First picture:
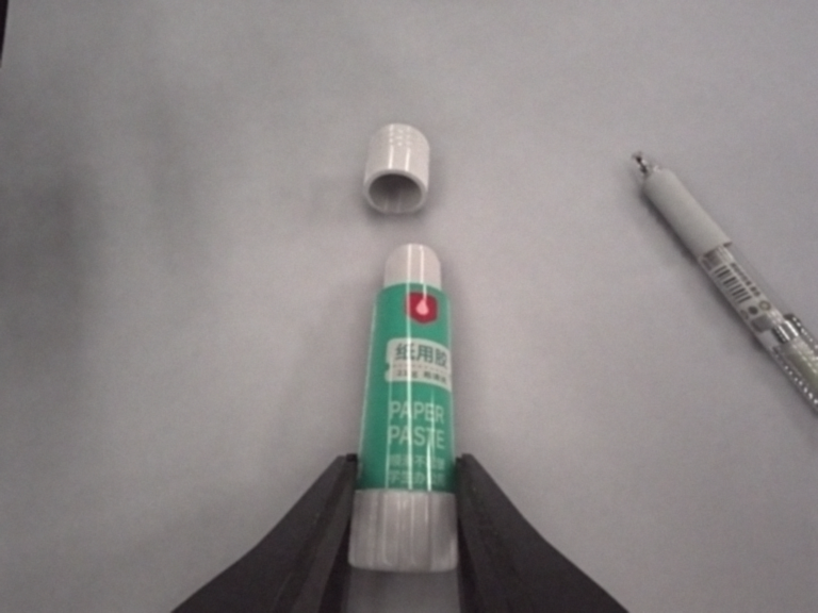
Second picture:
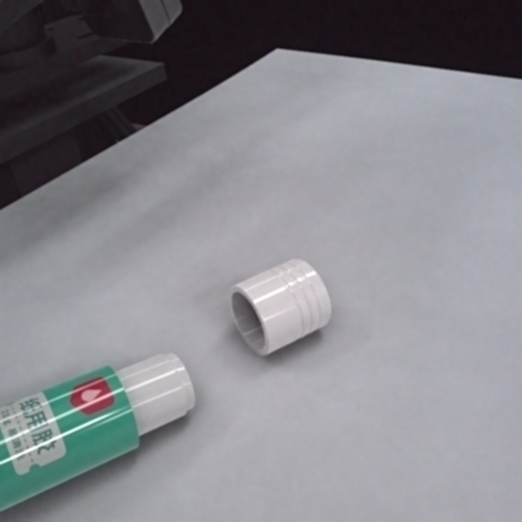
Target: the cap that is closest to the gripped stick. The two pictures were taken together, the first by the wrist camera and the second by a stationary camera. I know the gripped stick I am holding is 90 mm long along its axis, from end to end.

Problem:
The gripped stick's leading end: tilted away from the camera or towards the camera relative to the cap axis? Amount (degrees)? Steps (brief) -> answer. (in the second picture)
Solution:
If it were straight, the gripped stick would be seen about 78° from end-on
It's seen about 73° from end-on
Its back end leans 78 - 73 = 5° towards the camera, so its leading end points away from the camera
So: Away, 5°

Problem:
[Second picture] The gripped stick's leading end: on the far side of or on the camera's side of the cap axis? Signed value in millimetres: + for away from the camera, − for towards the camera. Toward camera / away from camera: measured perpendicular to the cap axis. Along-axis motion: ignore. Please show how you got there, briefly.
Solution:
The second picture: leading end at (181, 380), cap at (247, 321)
The first picture: leading end at (413, 260), cap at (395, 194)
Let g be the gap along the axis, d the offset away from the second picture's camera, and s the offset downward in the second picture
s ≈ 7.7 mm
In the second picture it looks 25.8 mm out along the axis: 0.94 g + 0.34 d - 0.01 s = 25.8
In the first picture it looks 8.8 mm across the axis (right is positive): -0.62 d + 0.79 s = 8.8
Solving: g = 29.1 mm, d = -4.4 mm
So: -4.4

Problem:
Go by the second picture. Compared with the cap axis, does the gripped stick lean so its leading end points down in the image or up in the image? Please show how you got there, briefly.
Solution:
Leading end at (181, 380)
30 mm back along its center line: (84, 421)
If it were straight, that would be at (86, 427)
The difference has a component of 6.3 px up in the image
At about 3.6 px/mm, that's 6.3 / 3.6 = 1.8 mm
Its back end leans asin(1.8 / 30) = 3° that way, so its leading end points down in the image
So: Down
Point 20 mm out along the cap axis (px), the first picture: (391, 235)
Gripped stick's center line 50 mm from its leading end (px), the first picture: (408, 394)
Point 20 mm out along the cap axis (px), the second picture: (194, 346)
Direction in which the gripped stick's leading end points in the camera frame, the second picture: [0.83, -0.28, 0.47]
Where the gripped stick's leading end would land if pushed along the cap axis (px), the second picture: (262, 340)
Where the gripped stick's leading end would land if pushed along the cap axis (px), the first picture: (416, 199)

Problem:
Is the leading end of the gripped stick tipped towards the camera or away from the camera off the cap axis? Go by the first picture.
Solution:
Away

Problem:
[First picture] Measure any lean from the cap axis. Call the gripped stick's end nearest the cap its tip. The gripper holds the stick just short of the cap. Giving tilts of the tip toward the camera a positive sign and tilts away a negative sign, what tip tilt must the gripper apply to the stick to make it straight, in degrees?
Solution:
+6°
